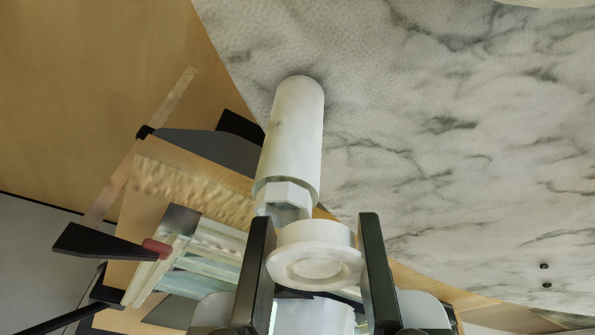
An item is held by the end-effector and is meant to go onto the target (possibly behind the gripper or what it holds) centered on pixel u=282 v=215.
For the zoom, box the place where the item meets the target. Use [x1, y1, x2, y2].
[210, 100, 410, 300]
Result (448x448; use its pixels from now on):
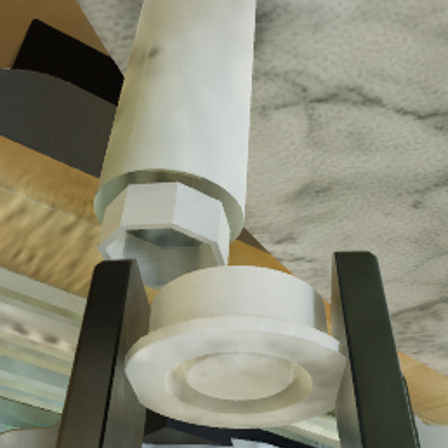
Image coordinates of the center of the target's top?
[162, 258]
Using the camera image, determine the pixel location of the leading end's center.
[237, 312]
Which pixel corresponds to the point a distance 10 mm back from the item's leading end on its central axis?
[238, 371]
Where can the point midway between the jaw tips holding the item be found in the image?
[237, 285]
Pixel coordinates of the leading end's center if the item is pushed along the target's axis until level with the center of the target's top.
[240, 263]
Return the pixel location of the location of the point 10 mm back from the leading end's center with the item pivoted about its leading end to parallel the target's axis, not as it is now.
[234, 372]
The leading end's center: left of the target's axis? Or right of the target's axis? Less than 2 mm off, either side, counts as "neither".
right
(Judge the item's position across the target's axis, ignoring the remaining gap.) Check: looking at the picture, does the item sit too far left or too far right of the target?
Too far right
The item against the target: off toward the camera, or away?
toward the camera
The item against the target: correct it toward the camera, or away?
away
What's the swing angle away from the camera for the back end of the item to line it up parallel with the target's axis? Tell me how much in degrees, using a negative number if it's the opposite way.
3
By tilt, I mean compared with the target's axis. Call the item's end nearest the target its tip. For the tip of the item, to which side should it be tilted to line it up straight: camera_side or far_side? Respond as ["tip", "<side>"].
["tip", "camera_side"]
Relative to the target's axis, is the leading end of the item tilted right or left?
left
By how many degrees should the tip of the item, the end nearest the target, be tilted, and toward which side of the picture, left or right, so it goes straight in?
3° to the right
